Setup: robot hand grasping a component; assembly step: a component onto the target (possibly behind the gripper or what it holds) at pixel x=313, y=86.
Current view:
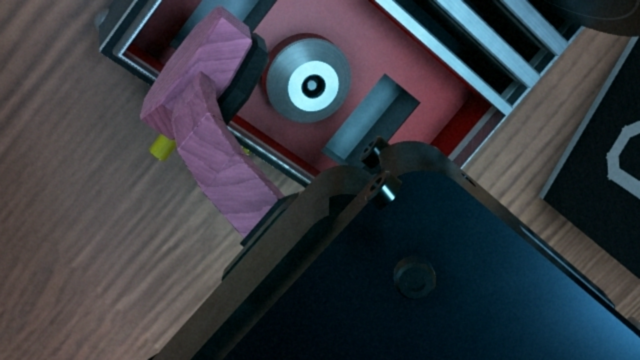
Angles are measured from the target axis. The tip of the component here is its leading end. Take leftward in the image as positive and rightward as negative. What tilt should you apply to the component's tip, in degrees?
8°
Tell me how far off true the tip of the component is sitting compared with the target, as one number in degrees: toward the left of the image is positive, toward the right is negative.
-8°
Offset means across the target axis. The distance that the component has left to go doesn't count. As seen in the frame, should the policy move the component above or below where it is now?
Above
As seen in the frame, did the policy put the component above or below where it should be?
Below
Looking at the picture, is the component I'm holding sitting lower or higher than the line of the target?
lower
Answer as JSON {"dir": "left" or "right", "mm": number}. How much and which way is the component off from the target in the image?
{"dir": "left", "mm": 15.0}
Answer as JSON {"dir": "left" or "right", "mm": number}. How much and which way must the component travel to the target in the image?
{"dir": "right", "mm": 15.0}
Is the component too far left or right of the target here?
left
